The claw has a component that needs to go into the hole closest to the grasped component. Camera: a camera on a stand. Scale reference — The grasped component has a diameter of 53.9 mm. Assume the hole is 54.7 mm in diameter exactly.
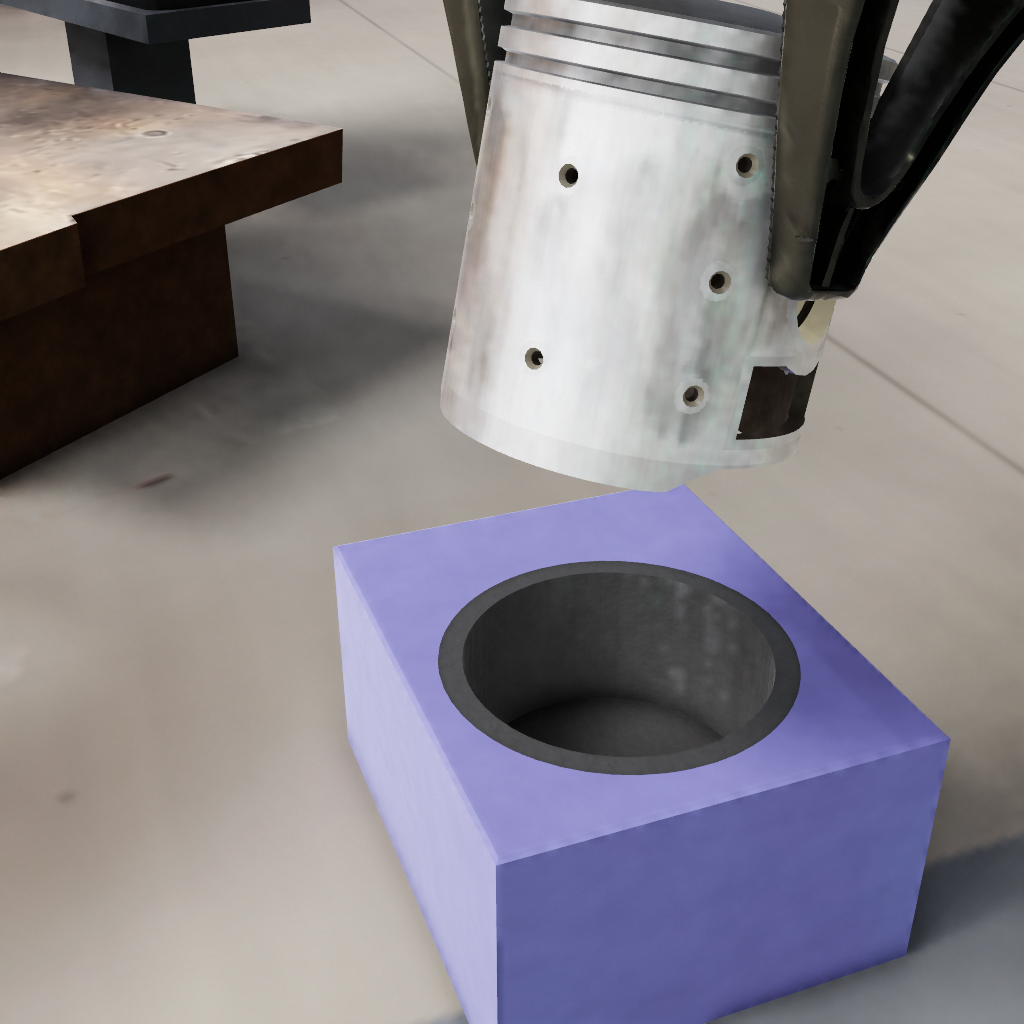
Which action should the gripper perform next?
Tilt the component's tail end 9° left and 10° toward the camera, pivoting on its leading end. Move the component 2.1 mm right and 9.8 mm away from the camera. Then push it straight in.
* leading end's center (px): (614, 430)
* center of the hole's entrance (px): (617, 655)
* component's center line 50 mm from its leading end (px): (686, 90)
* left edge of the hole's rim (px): (463, 647)
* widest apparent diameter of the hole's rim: 314 px
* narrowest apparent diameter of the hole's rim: 183 px
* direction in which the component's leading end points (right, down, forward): [-0.17, 0.92, 0.34]
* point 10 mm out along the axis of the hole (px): (619, 607)
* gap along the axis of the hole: 48.7 mm
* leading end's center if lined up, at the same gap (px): (629, 403)
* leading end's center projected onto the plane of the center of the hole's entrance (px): (604, 688)
